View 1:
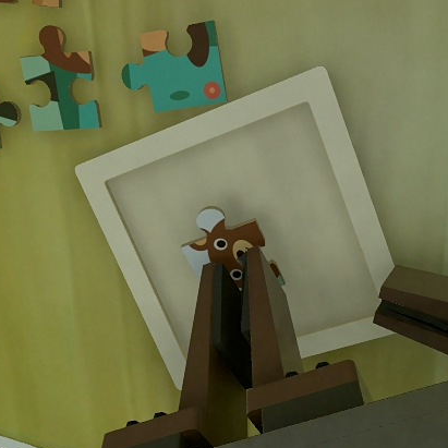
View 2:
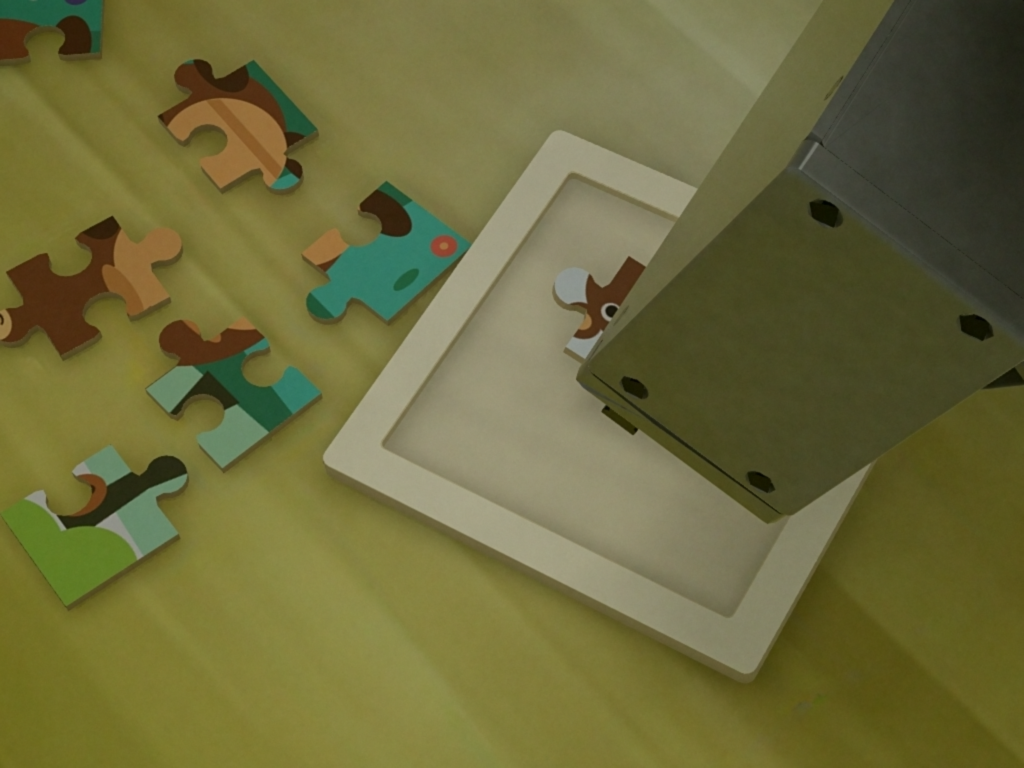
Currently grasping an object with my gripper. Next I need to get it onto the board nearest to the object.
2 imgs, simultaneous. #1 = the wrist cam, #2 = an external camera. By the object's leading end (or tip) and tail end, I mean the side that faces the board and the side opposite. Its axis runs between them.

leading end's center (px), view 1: [234, 263]
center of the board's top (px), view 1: [243, 244]
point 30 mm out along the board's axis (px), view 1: [226, 271]
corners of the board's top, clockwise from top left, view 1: [105, 180], [308, 99], [384, 310], [190, 364]
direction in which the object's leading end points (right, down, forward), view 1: [0.00, -0.46, 0.89]
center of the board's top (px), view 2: [645, 385]
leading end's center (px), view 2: [650, 341]
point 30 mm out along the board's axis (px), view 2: [647, 312]
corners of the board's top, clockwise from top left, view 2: [570, 175], [904, 321], [730, 625], [379, 451]
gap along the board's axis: 19.4 mm
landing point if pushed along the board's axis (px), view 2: [648, 387]
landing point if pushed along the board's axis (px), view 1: [244, 246]
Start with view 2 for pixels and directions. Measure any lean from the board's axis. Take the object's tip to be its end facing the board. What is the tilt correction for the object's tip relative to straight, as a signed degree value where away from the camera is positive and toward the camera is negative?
-2.9°
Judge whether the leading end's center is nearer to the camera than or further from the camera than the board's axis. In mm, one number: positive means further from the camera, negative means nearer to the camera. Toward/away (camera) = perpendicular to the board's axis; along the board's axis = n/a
-0.4
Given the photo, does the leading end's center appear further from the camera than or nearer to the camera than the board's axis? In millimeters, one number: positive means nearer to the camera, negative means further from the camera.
0.4
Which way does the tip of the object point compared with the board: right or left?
Left
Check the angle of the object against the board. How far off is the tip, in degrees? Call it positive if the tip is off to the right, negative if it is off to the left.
-14.5°
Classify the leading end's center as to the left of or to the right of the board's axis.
right
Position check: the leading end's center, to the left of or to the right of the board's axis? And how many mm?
0.9 mm right
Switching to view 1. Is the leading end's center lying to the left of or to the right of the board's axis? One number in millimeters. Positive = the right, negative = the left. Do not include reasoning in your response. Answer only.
0.4
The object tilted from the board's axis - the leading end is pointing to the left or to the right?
left
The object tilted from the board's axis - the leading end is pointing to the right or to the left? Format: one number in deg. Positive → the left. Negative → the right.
8.9
